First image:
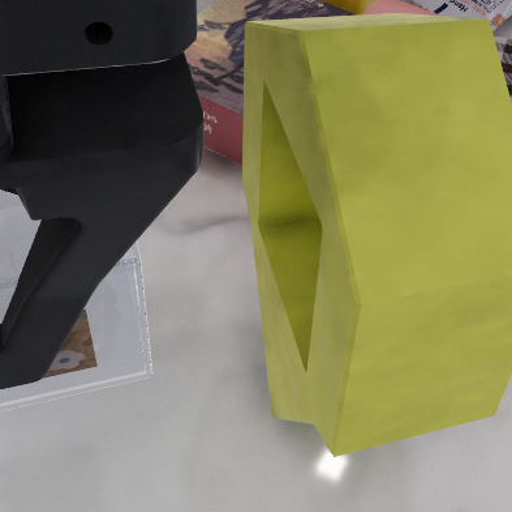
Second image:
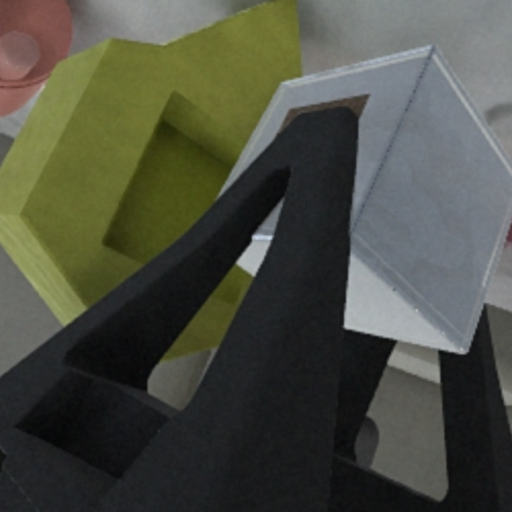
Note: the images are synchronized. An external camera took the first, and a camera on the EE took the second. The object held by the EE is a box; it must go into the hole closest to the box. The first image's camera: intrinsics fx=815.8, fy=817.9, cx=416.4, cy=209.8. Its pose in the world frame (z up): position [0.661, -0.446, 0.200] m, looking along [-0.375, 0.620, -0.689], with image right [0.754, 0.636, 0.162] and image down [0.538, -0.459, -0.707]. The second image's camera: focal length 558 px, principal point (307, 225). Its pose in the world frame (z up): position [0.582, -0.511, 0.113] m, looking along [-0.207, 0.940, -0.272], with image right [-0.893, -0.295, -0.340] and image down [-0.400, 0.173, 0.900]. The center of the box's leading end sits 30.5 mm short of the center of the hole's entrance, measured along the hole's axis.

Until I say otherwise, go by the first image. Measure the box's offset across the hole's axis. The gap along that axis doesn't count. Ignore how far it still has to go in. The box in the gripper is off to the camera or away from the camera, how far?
Away from the camera, 6.6 mm.
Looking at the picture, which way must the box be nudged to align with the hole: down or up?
Down
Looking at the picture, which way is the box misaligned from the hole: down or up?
Up
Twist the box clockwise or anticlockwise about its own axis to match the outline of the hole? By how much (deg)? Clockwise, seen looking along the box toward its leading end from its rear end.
7.0 deg anticlockwise
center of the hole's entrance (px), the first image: (285, 227)
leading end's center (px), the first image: (130, 236)
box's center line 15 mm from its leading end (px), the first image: (51, 249)
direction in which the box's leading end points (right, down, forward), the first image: [0.92, -0.16, 0.37]
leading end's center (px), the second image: (299, 206)
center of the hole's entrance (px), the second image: (205, 203)
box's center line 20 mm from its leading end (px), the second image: (360, 206)
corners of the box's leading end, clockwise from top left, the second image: (280, 80), (377, 185), (316, 323), (194, 234)
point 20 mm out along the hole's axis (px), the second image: (250, 204)
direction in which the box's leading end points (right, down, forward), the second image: [-0.68, -0.03, 0.73]
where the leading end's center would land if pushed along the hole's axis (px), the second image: (226, 204)
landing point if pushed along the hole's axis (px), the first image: (277, 215)
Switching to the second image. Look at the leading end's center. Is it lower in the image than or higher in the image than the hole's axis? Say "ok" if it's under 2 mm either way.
ok
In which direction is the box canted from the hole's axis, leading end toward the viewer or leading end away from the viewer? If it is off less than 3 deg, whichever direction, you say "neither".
neither
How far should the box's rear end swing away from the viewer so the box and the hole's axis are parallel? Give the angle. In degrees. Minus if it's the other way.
0.8
